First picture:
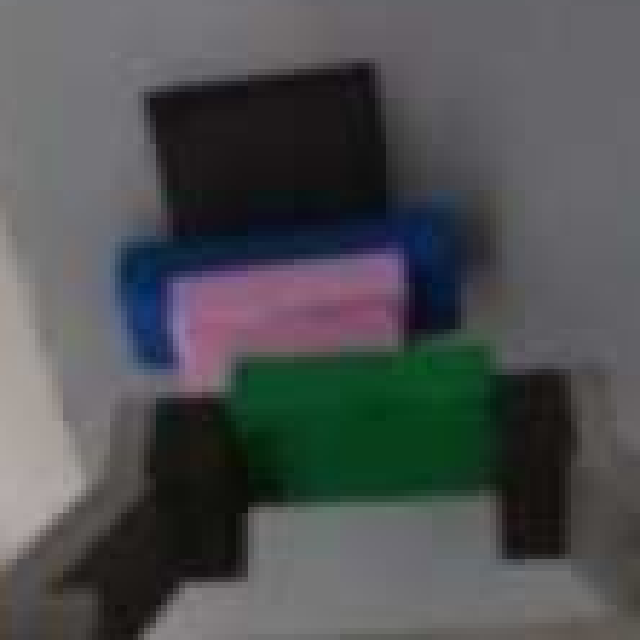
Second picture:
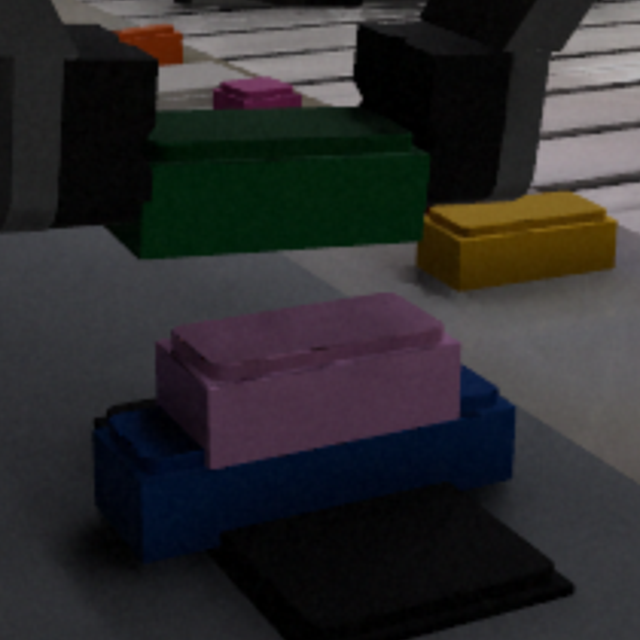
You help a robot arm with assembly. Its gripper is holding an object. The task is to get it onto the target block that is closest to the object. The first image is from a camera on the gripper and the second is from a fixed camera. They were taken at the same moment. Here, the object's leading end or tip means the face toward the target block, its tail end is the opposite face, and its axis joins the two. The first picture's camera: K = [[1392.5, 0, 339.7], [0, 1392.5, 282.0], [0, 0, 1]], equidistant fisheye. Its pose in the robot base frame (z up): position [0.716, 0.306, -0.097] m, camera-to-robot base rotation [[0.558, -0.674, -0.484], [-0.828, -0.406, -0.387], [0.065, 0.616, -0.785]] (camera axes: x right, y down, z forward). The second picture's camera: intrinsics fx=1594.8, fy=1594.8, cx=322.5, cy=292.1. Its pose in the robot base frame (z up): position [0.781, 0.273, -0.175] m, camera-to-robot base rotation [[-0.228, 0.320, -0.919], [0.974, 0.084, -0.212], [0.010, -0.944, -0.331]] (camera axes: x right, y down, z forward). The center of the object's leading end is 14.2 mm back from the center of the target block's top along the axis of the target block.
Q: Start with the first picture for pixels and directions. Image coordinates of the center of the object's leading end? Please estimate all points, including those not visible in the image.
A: (364, 399)

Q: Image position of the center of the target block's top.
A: (296, 362)

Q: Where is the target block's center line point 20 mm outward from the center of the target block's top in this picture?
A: (302, 467)

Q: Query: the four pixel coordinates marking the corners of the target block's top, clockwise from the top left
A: (178, 336), (400, 310), (408, 387), (195, 412)

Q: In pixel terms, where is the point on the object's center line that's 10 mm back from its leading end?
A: (365, 455)

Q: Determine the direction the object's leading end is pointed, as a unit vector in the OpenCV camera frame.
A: [0.00, -0.61, 0.80]

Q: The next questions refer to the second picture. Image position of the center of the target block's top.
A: (308, 325)

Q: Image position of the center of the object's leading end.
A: (257, 228)

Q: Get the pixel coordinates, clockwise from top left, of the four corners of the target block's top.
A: (165, 325), (392, 289), (451, 325), (213, 367)

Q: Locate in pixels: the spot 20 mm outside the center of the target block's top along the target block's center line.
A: (309, 157)

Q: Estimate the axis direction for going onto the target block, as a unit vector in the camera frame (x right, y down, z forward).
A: [-0.01, 0.94, 0.33]

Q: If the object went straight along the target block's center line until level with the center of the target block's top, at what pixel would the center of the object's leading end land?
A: (257, 351)

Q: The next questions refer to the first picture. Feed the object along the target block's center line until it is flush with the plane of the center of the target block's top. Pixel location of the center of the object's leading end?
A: (355, 327)

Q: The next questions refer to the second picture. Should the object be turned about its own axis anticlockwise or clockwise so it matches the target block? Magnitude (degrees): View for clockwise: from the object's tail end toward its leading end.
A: anticlockwise, 2 deg

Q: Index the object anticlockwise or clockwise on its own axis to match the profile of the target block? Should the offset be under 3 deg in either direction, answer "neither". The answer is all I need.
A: neither

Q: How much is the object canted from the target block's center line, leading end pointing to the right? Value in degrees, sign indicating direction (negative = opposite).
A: -4

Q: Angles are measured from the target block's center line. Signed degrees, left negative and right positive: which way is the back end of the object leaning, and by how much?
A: +4°

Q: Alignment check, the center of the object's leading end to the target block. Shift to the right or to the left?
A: right

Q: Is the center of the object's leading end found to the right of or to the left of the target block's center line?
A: left

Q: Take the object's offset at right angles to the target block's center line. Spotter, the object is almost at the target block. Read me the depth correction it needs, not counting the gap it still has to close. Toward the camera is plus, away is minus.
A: -8.2 mm

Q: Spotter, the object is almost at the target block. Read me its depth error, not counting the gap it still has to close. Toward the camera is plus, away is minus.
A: +8.2 mm

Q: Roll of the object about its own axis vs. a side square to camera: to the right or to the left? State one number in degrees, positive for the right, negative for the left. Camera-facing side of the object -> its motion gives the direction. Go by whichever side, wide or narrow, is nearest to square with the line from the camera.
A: 24

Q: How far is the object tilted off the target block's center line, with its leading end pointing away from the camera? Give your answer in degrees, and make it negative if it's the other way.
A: 0
